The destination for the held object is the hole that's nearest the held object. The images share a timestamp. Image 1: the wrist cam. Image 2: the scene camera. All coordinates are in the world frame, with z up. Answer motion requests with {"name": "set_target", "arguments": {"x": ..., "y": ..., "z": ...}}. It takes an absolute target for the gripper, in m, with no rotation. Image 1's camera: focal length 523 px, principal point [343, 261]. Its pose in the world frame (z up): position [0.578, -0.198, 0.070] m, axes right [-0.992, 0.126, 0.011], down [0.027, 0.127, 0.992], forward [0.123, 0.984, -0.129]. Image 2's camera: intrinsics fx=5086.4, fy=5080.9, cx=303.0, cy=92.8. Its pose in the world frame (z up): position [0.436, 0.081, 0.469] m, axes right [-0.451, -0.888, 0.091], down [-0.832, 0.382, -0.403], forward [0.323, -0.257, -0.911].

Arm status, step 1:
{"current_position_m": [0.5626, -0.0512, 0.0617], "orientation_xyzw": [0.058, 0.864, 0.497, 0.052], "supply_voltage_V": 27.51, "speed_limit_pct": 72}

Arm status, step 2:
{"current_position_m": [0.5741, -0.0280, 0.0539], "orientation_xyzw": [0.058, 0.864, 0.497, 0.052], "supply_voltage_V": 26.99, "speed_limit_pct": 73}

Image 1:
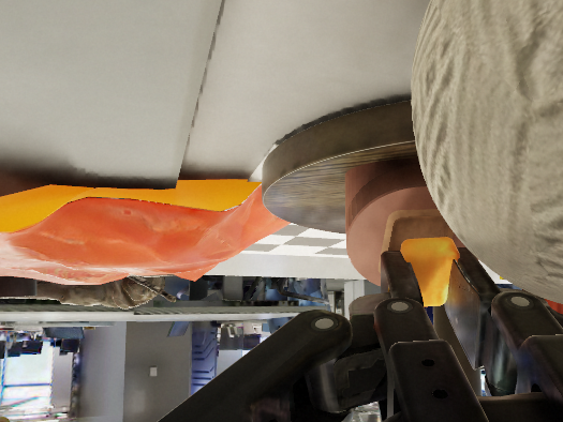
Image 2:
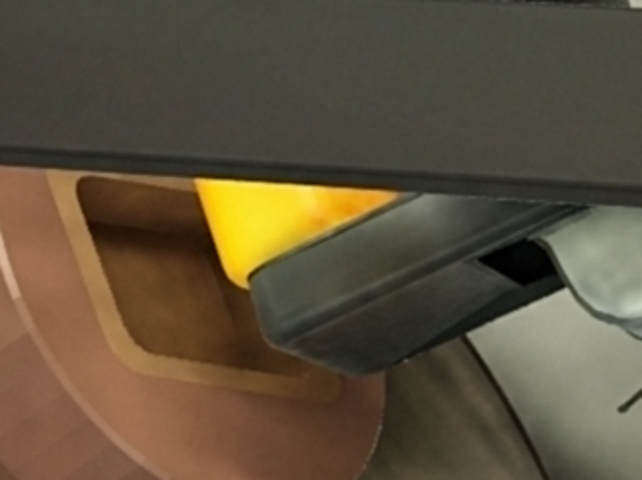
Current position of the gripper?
[0.5741, -0.0280, 0.0539]
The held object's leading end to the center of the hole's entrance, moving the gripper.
{"name": "set_target", "arguments": {"x": 0.5755, "y": -0.0219, "z": 0.0471}}
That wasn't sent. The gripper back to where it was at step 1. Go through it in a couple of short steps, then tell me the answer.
Now at [0.5741, -0.0280, 0.0539]
Move by [-0.0115, -0.0232, 0.0078]
x: 0.5741 - 0.0115 = 0.5626
y: -0.0280 - 0.0232 = -0.0512
z: 0.0539 + 0.0078 = 0.0617
So: {"name": "set_target", "arguments": {"x": 0.5626, "y": -0.0512, "z": 0.0617}}
